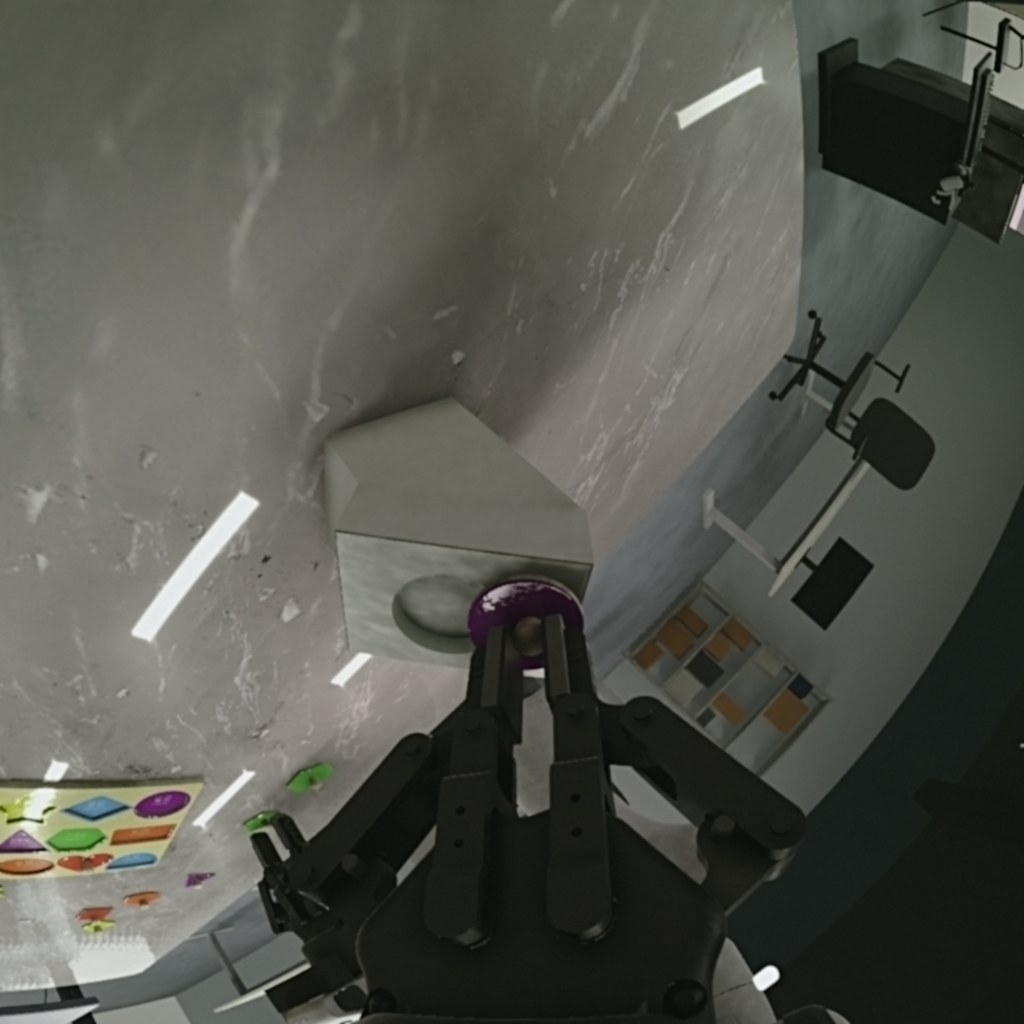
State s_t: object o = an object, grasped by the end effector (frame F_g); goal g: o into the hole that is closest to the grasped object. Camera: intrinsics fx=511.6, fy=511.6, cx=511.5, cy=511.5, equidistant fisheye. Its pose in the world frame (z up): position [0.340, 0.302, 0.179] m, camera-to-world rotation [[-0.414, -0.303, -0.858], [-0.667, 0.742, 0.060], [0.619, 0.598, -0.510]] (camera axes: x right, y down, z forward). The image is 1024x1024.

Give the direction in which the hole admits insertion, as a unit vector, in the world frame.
[-0.55, -0.39, -0.74]
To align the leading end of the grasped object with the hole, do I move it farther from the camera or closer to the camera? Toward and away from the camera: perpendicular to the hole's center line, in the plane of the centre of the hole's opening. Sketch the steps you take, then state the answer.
Leading end at (525, 622), hole at (447, 617)
Gap along the axis ≈ 3.7 mm
Pushed straight in, it lands at (525, 615)
Its miss has a component of 9.9 px closer to the camera
Scale that way ≈ 1.85 px/mm
Offset = 9.9 / 1.85 = 5.4 mm
Answer: farther
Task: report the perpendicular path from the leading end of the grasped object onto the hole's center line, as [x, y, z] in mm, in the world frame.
[9.9, 20.8, -18.4]
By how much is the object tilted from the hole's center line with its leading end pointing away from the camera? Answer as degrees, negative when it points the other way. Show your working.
Leading end at (525, 622)
10 mm back along its center line: (525, 639)
If it were straight, that would be at (525, 642)
The difference has a component of 3.0 px closer to the camera
At about 1.88 px/mm, that's 3.0 / 1.88 = 1.6 mm
Its back end leans asin(1.6 / 10) = 9° that way, so its leading end points farther from the camera
Answer: 9
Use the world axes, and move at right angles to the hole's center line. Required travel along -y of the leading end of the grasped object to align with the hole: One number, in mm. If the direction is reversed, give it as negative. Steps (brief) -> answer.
Move right ≈ -29.0 mm, along [-0.47, -0.59, 0.66]
Move farther from the camera ≈ 5.4 mm, along [-0.69, 0.71, 0.14]
y: -29.0 × -0.59 + 5.4 × 0.71 = 20.9 mm
Answer: -20.9
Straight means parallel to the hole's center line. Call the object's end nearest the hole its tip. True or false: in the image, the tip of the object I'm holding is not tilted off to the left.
True
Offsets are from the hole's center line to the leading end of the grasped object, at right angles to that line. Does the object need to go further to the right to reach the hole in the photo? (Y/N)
N
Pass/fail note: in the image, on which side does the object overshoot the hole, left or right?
Right
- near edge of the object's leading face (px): (533, 573)
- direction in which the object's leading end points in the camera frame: [0.05, -0.42, 0.91]
